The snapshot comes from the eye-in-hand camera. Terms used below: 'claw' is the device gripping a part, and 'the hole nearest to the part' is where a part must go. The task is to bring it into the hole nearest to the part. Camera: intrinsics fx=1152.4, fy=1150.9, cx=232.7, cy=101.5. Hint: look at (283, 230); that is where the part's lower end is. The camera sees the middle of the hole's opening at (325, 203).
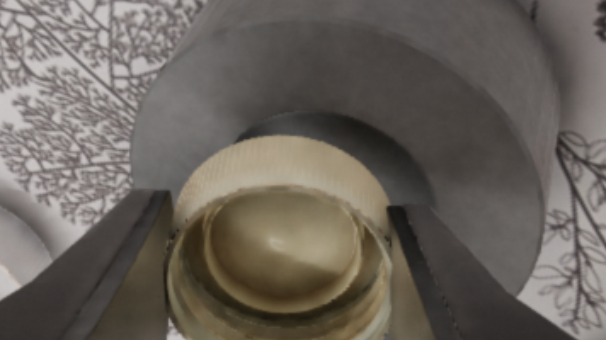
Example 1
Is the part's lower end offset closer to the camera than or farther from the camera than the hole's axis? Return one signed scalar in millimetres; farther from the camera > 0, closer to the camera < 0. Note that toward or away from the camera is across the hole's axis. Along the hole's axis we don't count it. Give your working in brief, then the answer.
Leading end at (283, 230), hole at (325, 203)
Gap along the axis ≈ 13.7 mm
Pushed straight in, it lands at (307, 172)
Its miss has a component of 21.7 px closer to the camera
Scale that way ≈ 5.25 px/mm
Offset = 21.7 / 5.25 = 4.1 mm
=> -4.1
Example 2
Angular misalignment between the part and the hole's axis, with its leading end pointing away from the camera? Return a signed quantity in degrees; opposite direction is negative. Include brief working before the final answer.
Leading end at (283, 230)
10 mm back along its center line: (281, 273)
If it were straight, that would be at (263, 278)
The difference has a component of 10.1 px closer to the camera
At about 5.57 px/mm, that's 10.1 / 5.57 = 1.8 mm
Its back end leans asin(1.8 / 10) = 10° that way, so its leading end points farther from the camera
=> +10
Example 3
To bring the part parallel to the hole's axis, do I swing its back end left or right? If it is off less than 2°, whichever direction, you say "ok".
left
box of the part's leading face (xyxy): [173, 133, 394, 319]
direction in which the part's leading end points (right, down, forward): [0.07, -0.45, 0.89]
